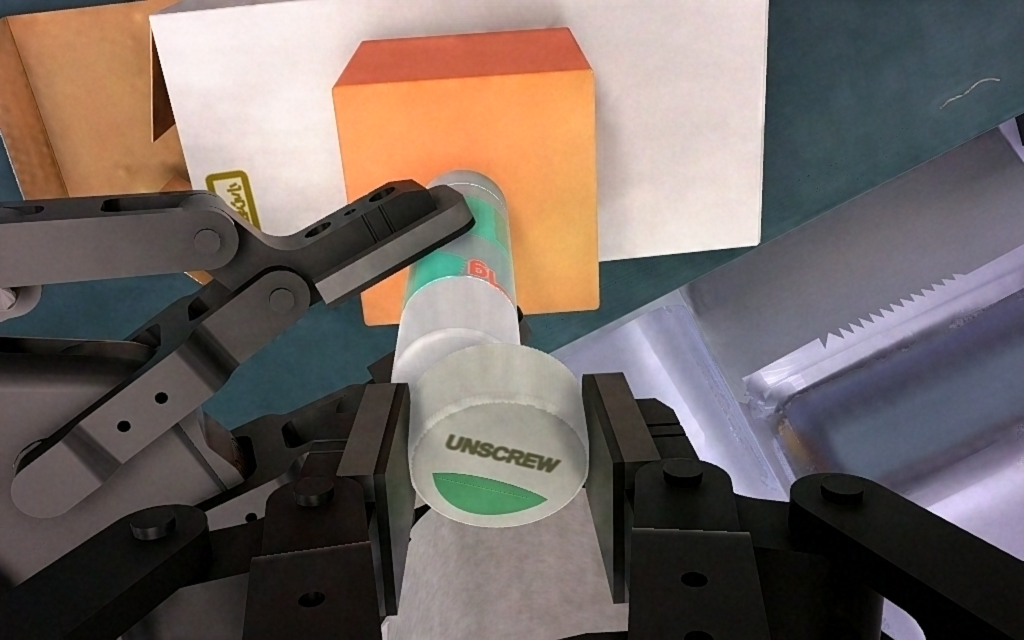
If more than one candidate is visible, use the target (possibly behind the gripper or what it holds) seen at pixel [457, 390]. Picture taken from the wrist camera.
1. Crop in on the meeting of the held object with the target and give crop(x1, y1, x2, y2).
crop(330, 230, 740, 640)
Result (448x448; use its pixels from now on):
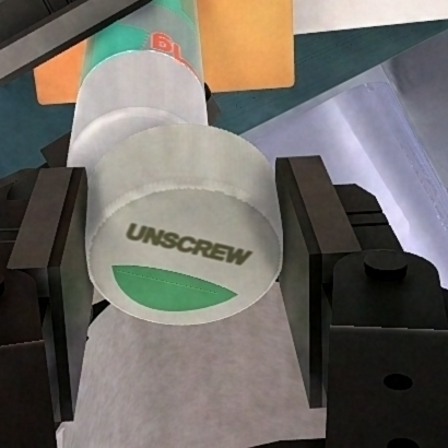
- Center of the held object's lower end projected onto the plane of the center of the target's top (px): [181, 182]
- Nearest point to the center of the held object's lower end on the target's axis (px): [138, 191]
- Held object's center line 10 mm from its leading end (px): [184, 242]

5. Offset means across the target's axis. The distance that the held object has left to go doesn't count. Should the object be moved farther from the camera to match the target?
No
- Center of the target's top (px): [139, 175]

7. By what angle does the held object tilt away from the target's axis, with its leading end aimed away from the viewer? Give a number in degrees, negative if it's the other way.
-10.0
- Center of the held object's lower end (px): [182, 198]
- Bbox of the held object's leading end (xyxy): [85, 122, 278, 266]
